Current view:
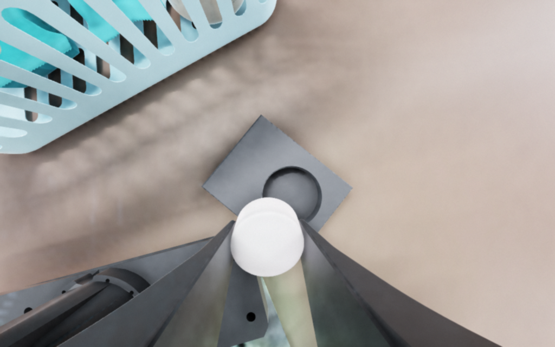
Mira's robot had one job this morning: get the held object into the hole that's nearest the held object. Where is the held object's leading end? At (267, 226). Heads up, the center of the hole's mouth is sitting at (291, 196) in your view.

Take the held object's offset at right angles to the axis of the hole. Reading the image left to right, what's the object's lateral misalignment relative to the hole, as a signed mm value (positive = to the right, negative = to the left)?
-16 mm
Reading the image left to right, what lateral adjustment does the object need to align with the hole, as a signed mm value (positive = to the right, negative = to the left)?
+16 mm
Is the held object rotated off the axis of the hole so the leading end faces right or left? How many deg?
3° left
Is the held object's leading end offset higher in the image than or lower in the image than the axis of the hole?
lower
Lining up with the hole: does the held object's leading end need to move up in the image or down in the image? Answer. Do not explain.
up
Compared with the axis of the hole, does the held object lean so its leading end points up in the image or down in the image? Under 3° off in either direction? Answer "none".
up
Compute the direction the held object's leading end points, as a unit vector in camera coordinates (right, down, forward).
[-0.06, -0.22, 0.97]
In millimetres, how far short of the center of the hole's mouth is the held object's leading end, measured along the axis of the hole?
Unclear from nearly end-on: roughly 1 to 13 mm. A look from the side would help.
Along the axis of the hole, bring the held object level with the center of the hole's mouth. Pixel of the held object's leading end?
(268, 223)
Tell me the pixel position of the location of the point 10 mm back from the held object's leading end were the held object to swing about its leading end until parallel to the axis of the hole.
(266, 231)
